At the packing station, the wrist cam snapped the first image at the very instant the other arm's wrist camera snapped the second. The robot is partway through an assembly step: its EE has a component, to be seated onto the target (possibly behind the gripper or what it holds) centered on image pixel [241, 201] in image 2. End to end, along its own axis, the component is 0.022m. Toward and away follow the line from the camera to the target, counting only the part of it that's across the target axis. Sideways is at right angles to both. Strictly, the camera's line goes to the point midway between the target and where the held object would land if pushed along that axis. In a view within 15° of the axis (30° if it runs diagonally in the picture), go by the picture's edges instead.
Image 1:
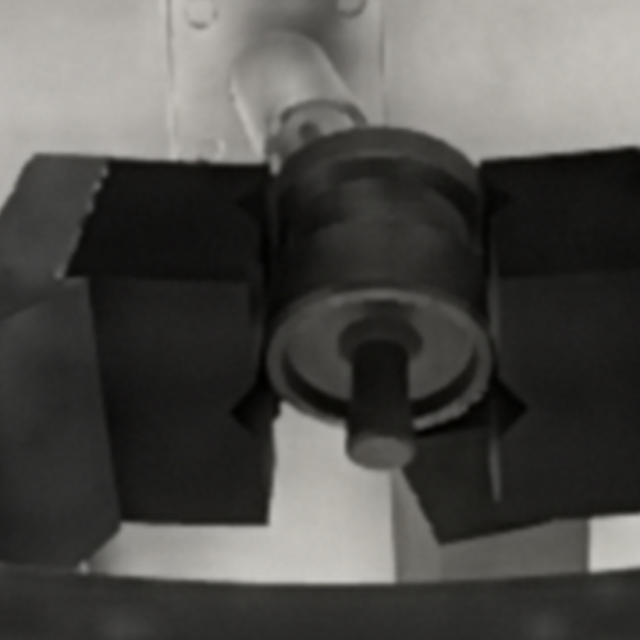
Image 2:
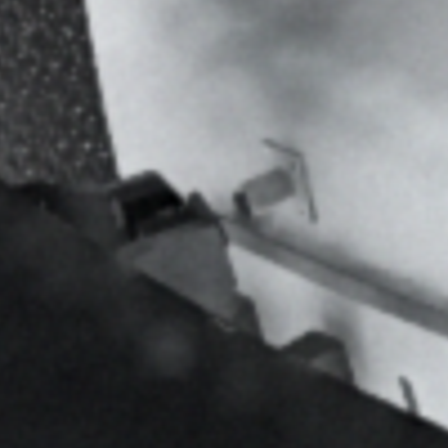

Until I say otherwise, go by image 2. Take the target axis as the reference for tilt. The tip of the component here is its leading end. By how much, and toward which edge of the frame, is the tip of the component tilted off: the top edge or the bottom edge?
7° toward the top edge

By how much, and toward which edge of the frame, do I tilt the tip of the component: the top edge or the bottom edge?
7° toward the bottom edge

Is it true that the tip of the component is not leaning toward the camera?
No

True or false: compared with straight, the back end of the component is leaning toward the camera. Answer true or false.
false

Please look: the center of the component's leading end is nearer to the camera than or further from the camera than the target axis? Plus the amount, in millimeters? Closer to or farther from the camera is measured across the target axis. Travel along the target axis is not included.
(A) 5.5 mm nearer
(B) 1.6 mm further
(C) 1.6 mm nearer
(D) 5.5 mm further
C

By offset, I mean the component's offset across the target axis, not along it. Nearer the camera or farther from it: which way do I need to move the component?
Farther from it.
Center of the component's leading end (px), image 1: [378, 207]
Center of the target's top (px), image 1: [316, 145]
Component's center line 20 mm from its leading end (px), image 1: [380, 425]
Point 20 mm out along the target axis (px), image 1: [382, 267]
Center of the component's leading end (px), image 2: [212, 218]
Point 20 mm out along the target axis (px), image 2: [180, 227]
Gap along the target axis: 11.1 mm
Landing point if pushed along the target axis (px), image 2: [245, 204]
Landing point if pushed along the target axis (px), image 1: [341, 145]
